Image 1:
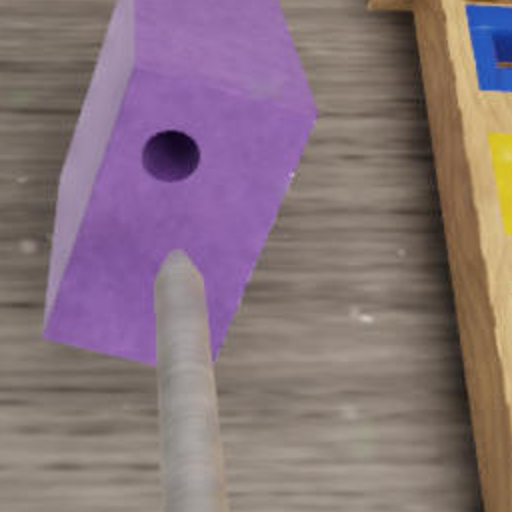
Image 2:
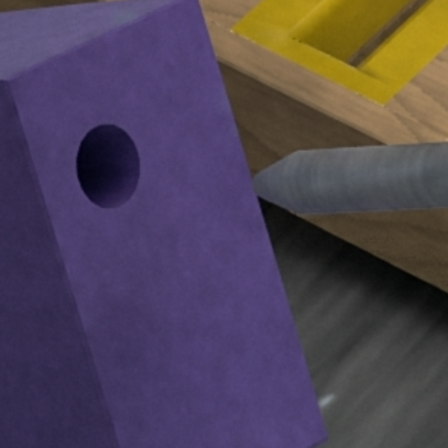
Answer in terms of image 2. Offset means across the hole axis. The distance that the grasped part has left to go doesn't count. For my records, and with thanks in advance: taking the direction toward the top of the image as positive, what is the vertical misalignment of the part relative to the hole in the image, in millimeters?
-3 mm
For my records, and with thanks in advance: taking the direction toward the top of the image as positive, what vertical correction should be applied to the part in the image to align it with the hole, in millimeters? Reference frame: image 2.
+3 mm
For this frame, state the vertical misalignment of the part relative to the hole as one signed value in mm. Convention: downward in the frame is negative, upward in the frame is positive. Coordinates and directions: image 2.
-3 mm
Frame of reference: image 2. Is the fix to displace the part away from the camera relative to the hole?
No
